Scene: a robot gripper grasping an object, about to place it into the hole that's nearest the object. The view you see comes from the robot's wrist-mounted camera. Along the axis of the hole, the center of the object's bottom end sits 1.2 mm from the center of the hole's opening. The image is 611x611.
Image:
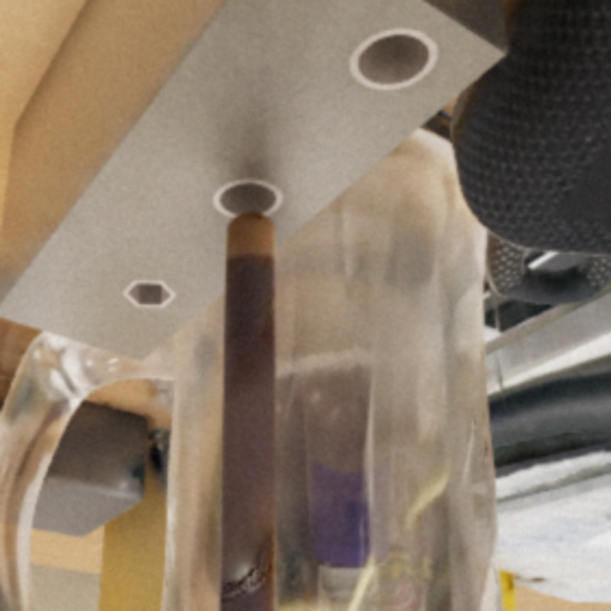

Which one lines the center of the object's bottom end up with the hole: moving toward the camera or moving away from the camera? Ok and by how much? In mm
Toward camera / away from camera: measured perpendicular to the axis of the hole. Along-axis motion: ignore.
4.3 mm toward
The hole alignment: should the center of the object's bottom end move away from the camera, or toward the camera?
Toward
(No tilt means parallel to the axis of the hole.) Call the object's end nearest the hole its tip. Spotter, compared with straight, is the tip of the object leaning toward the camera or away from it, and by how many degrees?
Away from the camera, 3°
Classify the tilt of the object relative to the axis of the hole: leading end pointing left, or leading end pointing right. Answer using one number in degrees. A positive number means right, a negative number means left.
0
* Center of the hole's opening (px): (247, 199)
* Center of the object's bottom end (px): (250, 222)
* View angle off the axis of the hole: 52°
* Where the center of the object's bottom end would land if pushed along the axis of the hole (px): (251, 216)
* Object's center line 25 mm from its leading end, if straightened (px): (248, 358)
